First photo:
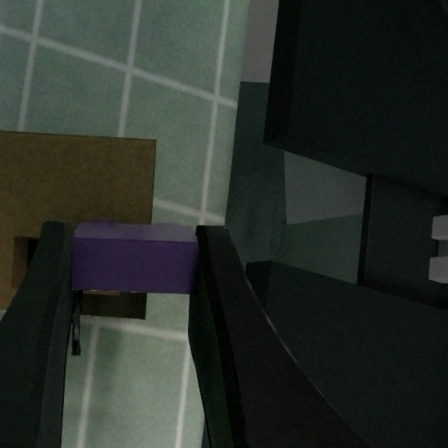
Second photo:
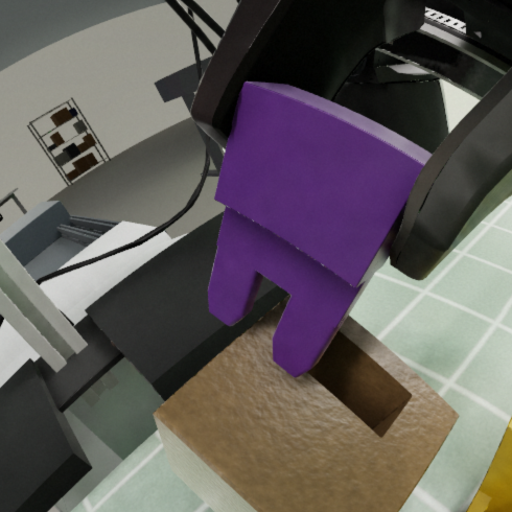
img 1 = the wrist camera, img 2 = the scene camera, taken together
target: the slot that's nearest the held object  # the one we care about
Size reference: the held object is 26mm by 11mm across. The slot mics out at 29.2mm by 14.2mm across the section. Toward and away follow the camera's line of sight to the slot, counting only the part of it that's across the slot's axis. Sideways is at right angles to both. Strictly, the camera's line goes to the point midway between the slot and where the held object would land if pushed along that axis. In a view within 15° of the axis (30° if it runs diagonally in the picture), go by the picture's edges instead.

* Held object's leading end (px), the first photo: (135, 228)
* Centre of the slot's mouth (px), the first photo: (66, 265)
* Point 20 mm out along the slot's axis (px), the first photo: (60, 266)
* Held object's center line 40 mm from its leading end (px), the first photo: (134, 259)
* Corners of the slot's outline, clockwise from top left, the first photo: (14, 235), (122, 242), (119, 295), (11, 288)
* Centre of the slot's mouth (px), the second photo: (347, 370)
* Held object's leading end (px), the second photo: (254, 340)
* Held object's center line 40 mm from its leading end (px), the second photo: (329, 157)
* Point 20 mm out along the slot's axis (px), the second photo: (386, 316)
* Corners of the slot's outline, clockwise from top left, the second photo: (275, 346), (314, 311), (412, 395), (381, 438)
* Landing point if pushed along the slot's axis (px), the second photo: (253, 348)
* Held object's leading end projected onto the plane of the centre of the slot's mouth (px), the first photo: (135, 228)

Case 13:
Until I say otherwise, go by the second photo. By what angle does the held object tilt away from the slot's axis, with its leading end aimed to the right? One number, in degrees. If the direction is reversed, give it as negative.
-3.1

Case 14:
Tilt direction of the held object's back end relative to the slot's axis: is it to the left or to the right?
Right

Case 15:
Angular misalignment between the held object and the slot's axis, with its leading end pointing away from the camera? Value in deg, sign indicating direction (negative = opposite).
-11.6

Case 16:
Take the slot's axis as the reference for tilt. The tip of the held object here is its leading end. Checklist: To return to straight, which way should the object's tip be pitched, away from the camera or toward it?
The tip should be pitched 11.6° away from the camera.

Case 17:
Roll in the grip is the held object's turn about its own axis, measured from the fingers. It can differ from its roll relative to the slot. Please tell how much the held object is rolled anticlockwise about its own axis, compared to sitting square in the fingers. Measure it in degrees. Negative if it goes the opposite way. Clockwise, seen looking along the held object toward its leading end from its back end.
-1.4
